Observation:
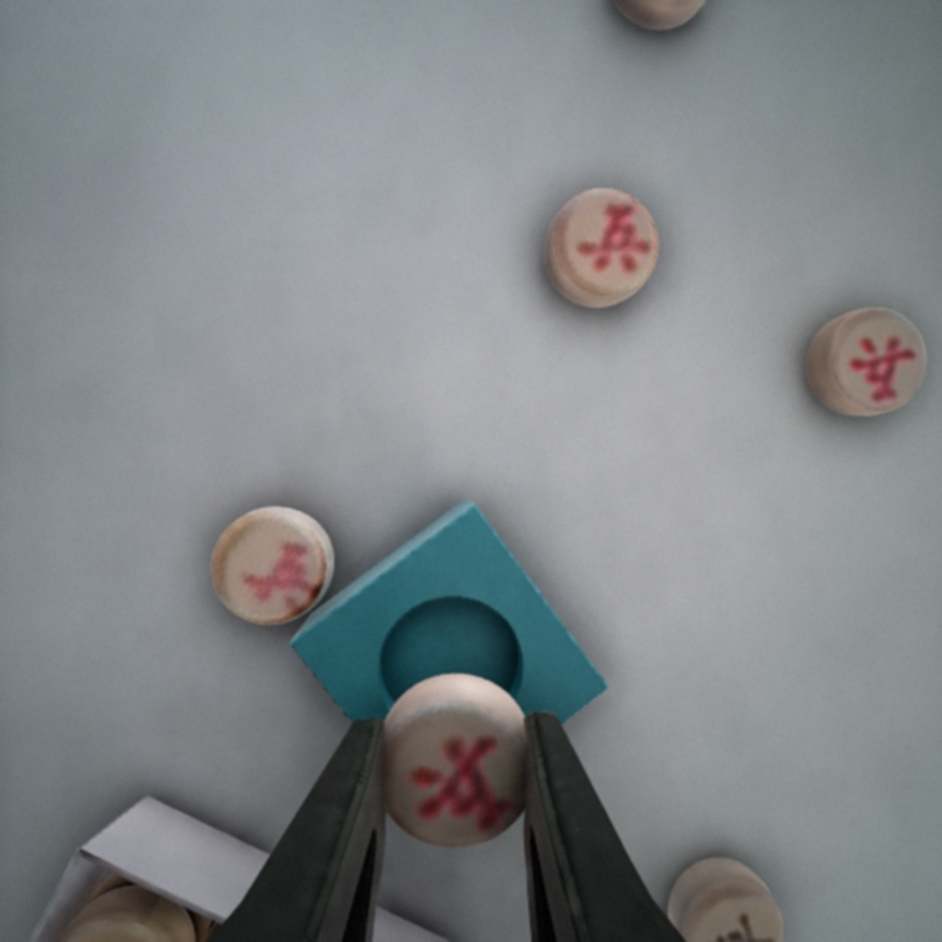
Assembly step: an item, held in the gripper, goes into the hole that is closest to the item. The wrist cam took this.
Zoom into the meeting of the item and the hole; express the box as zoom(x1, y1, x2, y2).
zoom(230, 510, 570, 850)
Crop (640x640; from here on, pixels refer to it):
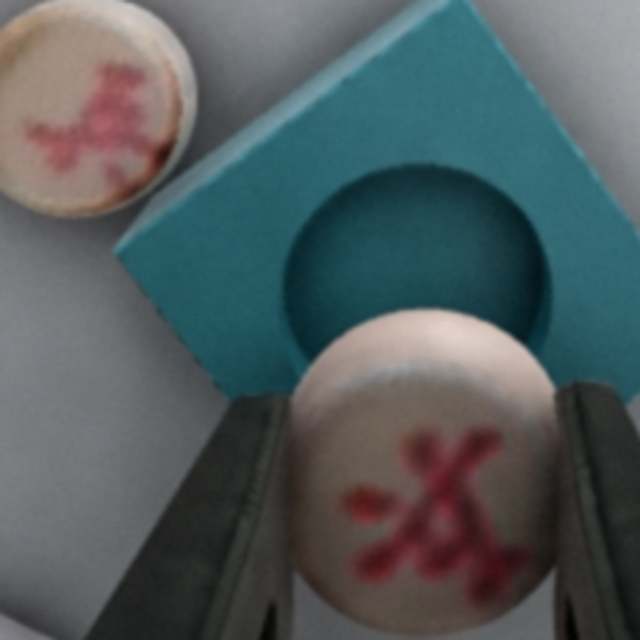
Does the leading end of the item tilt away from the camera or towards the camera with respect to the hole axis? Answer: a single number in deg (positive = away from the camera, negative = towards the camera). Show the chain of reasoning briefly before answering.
Leading end at [426, 435]
10 mm back along its center line: [423, 505]
If it were straight, that would be at [432, 494]
The difference has a component of 9.4 px away from the camera
At about 11.75 px/mm, that's 9.4 / 11.75 = 0.8 mm
Its tail end leans asin(0.8 / 10) = 5° that way, so its leading end points towards the camera
Answer: -5
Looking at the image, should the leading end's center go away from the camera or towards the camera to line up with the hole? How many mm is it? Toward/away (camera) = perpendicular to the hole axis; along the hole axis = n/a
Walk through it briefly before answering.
Leading end at [426, 435], hole at [417, 300]
Gap along the axis ≈ 16.5 mm
Pushed straight in, it lands at [417, 360]
Its miss has a component of 59.6 px away from the camera
Scale that way ≈ 9.06 px/mm
Offset = 59.6 / 9.06 = 6.6 mm
Answer: 6.6 mm towards
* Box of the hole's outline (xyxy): [278, 163, 552, 437]
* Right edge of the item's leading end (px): [564, 420]
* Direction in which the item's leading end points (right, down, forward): [-0.01, -0.10, 0.99]
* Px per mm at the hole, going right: 9.2
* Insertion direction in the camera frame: [-0.08, -0.01, 1.00]
